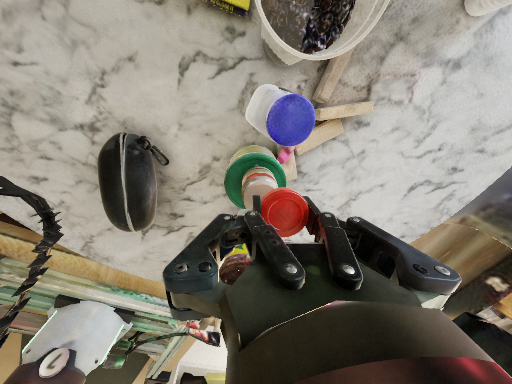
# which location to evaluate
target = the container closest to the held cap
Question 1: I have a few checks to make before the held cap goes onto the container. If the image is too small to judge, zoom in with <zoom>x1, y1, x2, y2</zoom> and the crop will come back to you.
<zoom>200, 140, 320, 260</zoom>
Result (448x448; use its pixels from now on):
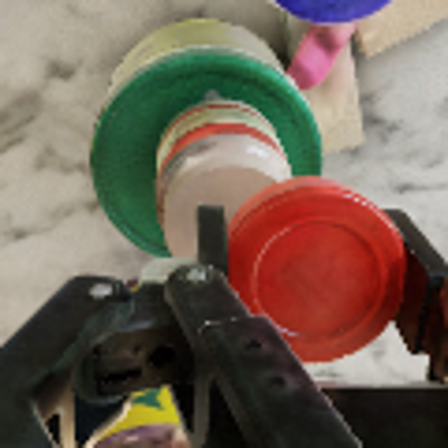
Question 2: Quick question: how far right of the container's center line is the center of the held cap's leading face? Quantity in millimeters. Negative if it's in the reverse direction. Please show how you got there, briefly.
Leading end at x=305, y=261, container at x=230, y=226
Gap along the axis ≈ 28.8 mm
Pushed straight on, it lands at x=286, y=207
Its miss has a component of 58.8 px right
Scale that way ≈ 3.4 px/mm
Offset = 58.8 / 3.4 = 17.3 mm
=> 17.3
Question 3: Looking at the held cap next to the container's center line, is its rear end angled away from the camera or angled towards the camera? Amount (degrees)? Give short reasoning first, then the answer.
Leading end at x=305, y=261
10 mm back along its center line: x=312, y=275
If it were straight, that would be at x=313, y=283
The difference has a component of 7.8 px towards the camera
At about 3.43 px/mm, that's 7.8 / 3.43 = 2.3 mm
Its rear end leans asin(2.3 / 10) = 13° that way, so its leading end points away from the camera
=> towards, 13°
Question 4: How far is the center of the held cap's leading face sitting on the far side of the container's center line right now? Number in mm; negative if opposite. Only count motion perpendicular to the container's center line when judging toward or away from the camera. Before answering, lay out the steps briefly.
Leading end at x=305, y=261, container at x=230, y=226
Gap along the axis ≈ 28.8 mm
Pushed straight on, it lands at x=286, y=207
Its miss has a component of 4.6 px towards the camera
Scale that way ≈ 2.95 px/mm
Offset = 4.6 / 2.95 = 1.6 mm
=> -1.6
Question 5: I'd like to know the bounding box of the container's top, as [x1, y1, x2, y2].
[162, 165, 296, 281]
